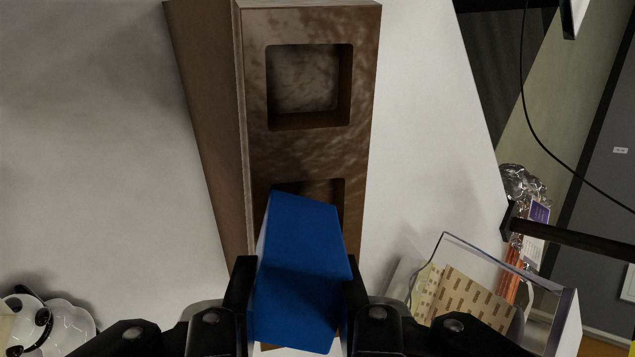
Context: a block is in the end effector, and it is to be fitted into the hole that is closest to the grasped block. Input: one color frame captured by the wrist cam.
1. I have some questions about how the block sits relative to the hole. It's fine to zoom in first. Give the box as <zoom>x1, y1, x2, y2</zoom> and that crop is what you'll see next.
<zoom>180, 107, 430, 357</zoom>
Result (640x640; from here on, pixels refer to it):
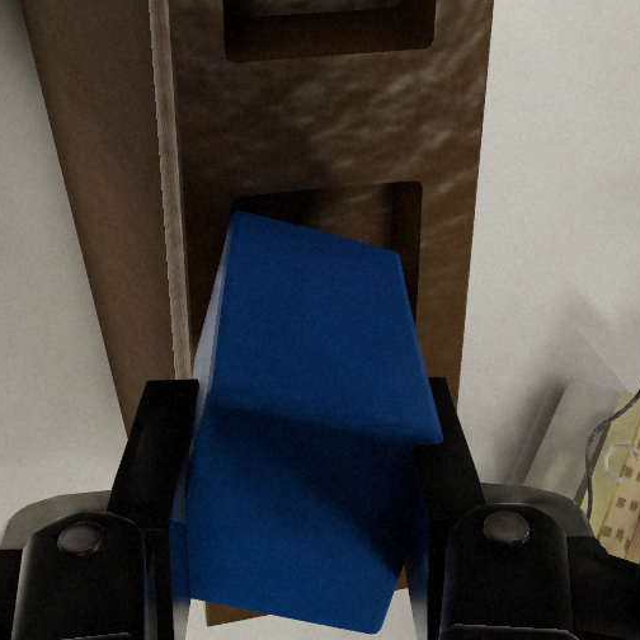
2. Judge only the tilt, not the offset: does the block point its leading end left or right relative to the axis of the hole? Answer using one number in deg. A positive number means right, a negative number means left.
+8
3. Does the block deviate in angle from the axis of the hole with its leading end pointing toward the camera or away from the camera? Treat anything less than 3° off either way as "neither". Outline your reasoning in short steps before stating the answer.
Leading end at (296,308)
50 mm back along its center line: (296,471)
If it were straight, that would be at (373,523)
The difference has a component of 65.2 px toward the camera
At about 5.2 px/mm, that's 65.2 / 5.2 = 12.5 mm
Its tail end leans asin(12.5 / 50) = 14° that way, so its leading end points away from the camera
Final answer: Away
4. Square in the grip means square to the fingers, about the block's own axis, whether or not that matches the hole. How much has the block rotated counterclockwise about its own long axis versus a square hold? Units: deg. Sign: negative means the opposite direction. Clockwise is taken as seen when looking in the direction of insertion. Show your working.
Across its leading end, its midline runs from (212,289) to (380,327)
Square in the fingers, that would run from (210,309) to (383,307)
So it's rolled about 15° clockwise
Final answer: -15
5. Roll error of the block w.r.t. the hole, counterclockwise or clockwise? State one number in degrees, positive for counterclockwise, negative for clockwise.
-16
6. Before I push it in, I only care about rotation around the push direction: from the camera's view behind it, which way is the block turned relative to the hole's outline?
Clockwise
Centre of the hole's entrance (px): (328,270)
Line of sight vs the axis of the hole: 37°
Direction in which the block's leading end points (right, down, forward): [-0.04, -0.33, 0.94]
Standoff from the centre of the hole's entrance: 6.8 mm
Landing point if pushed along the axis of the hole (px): (288,286)
